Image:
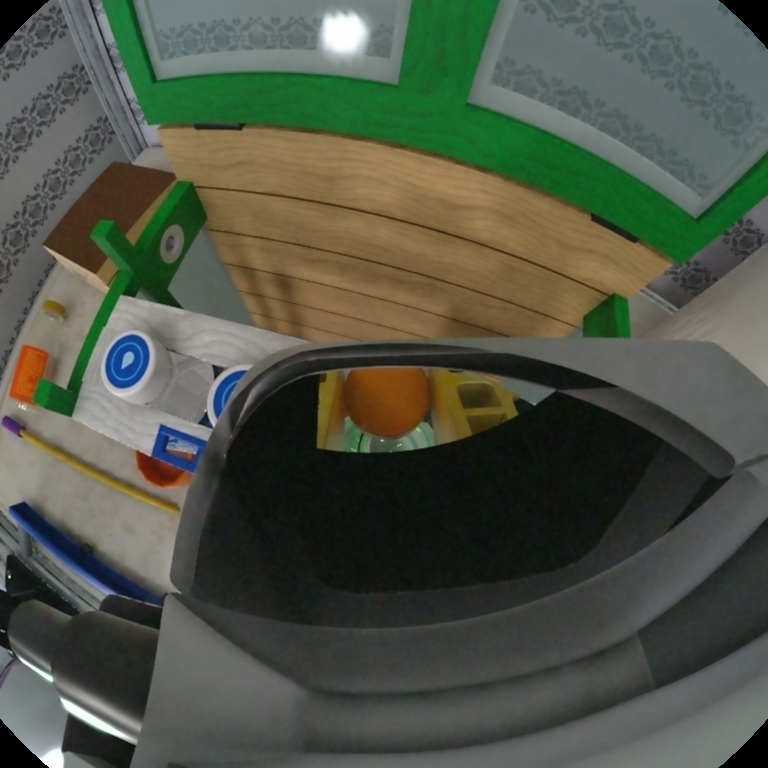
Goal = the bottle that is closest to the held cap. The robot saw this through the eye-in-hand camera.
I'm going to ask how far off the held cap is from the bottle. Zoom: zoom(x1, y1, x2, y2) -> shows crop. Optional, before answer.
zoom(240, 290, 520, 570)
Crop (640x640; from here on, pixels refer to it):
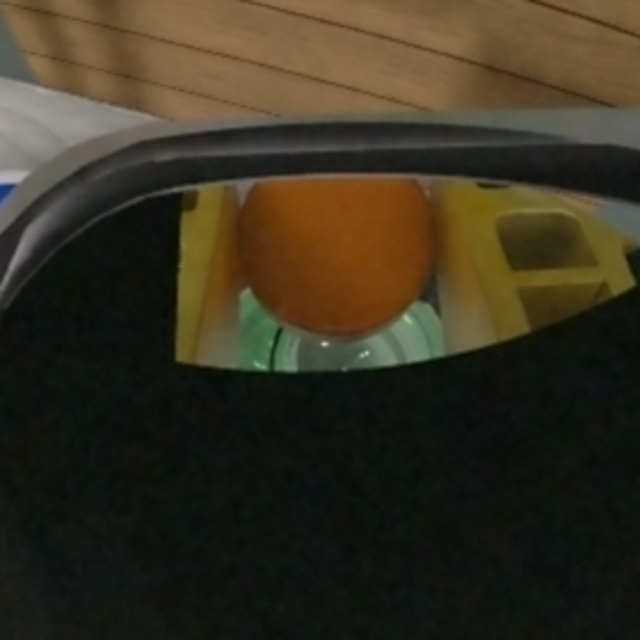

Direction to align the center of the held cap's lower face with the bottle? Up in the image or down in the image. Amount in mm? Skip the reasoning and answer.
Down, 17.1 mm

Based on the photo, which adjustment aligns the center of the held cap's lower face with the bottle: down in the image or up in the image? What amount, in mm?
Down, 17.1 mm

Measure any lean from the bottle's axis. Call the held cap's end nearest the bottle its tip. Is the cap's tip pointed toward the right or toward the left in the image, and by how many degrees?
Toward the right, 6°
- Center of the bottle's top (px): (363, 359)
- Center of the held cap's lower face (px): (335, 250)
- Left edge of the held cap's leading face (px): (241, 249)
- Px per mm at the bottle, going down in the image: 6.2
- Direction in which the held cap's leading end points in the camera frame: [0.00, 0.23, 0.97]

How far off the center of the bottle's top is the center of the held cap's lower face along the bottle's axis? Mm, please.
Hard to tell when looking along the axis: probably 0 to 9 mm. A look from the side would help.
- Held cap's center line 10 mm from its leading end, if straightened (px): (343, 235)
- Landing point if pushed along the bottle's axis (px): (333, 255)
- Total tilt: 6°
